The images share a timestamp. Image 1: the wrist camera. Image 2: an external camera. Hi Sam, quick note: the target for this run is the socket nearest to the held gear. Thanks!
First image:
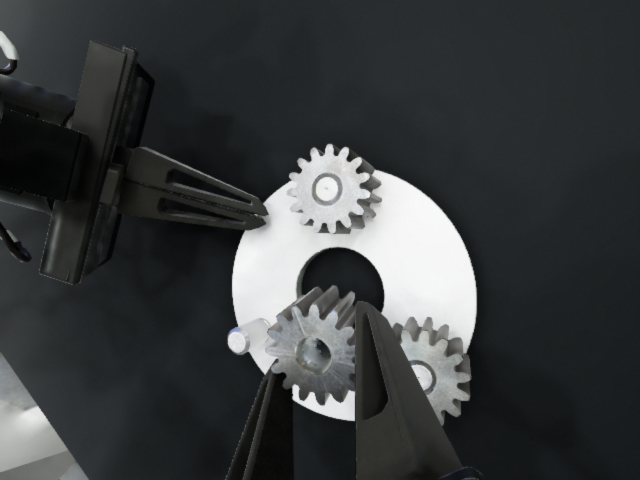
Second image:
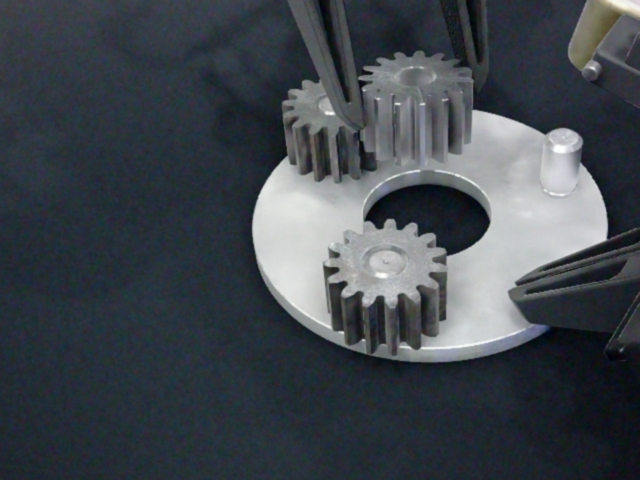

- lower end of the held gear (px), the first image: (333,329)
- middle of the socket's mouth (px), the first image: (337,293)
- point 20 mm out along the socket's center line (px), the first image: (324,300)
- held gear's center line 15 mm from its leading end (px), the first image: (322,343)
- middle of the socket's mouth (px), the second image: (426,212)
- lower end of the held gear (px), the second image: (415,137)
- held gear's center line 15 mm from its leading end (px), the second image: (415,103)
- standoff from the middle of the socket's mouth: 26.5 mm
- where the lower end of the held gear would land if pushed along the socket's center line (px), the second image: (416,189)
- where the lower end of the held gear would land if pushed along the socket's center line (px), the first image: (349,316)

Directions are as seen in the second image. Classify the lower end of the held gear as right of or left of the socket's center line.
left

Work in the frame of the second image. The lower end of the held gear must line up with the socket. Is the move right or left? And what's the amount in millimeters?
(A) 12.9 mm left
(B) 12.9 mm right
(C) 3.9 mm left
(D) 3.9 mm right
D

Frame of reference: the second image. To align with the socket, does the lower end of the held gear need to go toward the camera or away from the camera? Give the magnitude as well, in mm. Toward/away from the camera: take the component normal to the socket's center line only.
toward, 13.1 mm

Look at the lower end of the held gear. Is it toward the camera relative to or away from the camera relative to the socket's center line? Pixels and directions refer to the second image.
away

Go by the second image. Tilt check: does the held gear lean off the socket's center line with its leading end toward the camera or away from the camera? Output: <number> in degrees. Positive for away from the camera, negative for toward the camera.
-7.9

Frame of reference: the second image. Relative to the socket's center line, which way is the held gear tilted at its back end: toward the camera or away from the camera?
away

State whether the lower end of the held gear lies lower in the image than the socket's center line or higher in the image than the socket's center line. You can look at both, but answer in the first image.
lower

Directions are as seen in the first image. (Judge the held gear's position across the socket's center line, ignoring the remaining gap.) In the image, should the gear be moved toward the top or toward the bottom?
Top
